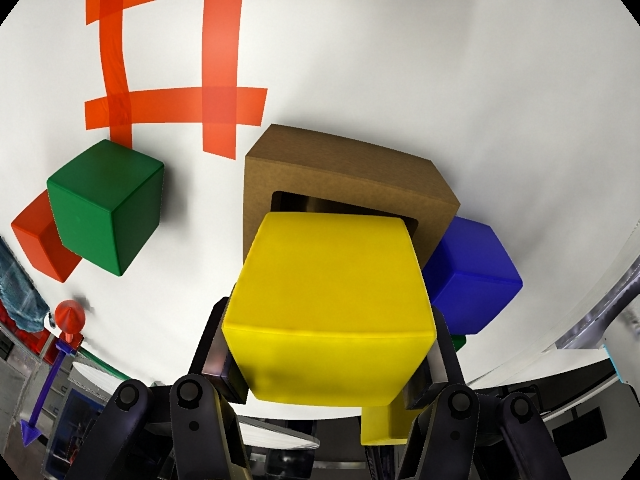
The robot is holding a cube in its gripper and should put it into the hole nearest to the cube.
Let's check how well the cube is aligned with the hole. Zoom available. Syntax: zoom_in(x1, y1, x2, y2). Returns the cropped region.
zoom_in(160, 150, 460, 450)
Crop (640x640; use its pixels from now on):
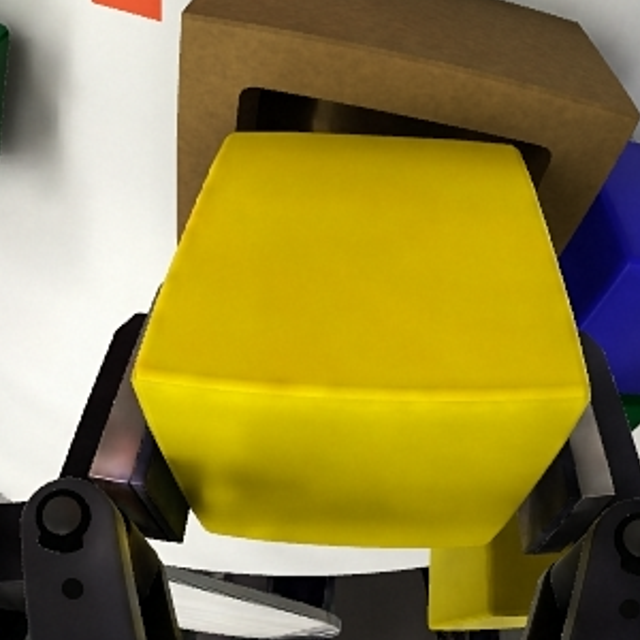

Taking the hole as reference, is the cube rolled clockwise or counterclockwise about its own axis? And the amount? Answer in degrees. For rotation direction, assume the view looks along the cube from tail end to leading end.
10 degrees counterclockwise

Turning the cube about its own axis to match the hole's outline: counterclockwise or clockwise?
clockwise

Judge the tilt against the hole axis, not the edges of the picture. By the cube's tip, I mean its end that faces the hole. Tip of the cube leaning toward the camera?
No

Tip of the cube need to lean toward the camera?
Yes

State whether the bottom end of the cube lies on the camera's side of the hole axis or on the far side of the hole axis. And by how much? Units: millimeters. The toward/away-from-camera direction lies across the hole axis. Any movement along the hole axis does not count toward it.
1 mm to the far side

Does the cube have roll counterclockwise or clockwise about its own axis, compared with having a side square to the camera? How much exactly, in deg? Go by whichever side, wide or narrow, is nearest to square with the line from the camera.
3 degrees clockwise
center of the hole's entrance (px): (369, 232)
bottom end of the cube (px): (367, 244)
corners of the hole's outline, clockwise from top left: (240, 83), (558, 149), (457, 333), (222, 294)
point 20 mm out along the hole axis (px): (366, 315)
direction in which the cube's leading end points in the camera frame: [0.04, -0.60, 0.80]
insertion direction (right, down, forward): [0.06, -0.64, 0.76]
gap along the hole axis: 3 mm
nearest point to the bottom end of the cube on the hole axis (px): (369, 242)
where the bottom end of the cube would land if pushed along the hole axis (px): (367, 234)
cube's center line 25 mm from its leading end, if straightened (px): (362, 355)
